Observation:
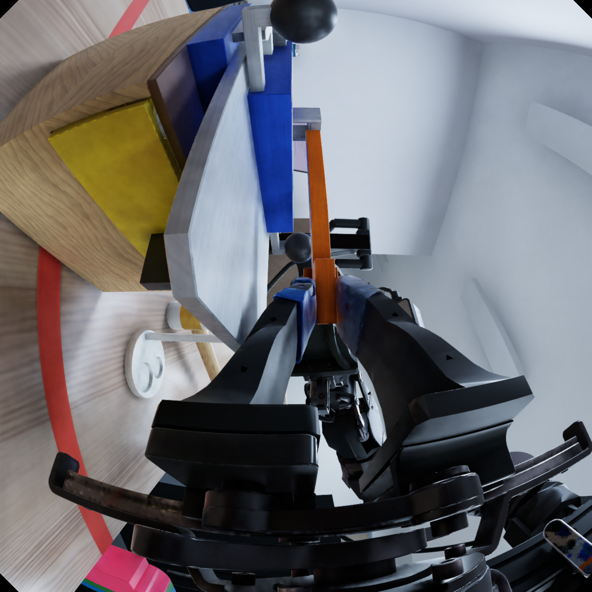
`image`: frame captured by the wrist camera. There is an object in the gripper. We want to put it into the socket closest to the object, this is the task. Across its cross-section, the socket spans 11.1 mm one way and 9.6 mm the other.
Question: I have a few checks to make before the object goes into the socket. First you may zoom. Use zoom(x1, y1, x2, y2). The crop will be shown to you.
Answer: zoom(270, 90, 370, 190)
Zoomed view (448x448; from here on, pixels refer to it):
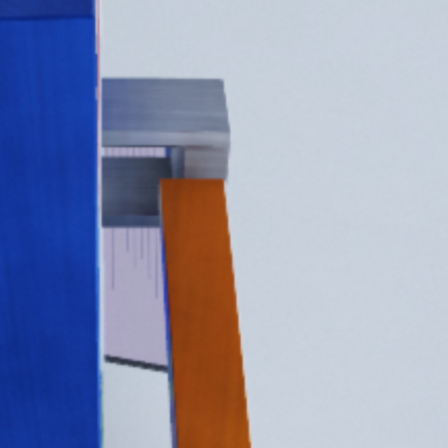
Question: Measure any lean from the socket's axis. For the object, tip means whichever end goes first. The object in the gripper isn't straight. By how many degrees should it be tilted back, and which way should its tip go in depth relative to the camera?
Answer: 16°, tip away from the camera
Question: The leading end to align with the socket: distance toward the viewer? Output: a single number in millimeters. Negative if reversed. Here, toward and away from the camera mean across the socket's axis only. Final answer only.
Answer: -1
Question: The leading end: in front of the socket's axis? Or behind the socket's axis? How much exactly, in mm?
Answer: in front, 1 mm
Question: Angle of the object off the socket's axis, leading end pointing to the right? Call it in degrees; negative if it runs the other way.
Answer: 0
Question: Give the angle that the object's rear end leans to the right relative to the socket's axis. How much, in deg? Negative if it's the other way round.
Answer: 0
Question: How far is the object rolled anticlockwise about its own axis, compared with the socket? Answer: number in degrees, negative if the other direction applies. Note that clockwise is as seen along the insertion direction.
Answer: 0
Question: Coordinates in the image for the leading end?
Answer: (191,188)
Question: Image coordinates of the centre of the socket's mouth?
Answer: (132,180)
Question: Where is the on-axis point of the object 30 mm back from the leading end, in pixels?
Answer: (204,388)
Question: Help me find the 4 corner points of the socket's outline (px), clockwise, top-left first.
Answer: (86,149), (178,149), (175,210), (87,210)
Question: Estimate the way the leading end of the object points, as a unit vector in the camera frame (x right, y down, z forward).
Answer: [-0.03, -1.00, 0.09]
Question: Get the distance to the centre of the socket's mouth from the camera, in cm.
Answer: 16.8 cm
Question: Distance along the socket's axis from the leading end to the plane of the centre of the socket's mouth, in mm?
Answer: 3 mm
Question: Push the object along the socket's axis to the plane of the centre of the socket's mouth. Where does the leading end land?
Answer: (190,174)
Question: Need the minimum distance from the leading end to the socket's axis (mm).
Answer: 7 mm
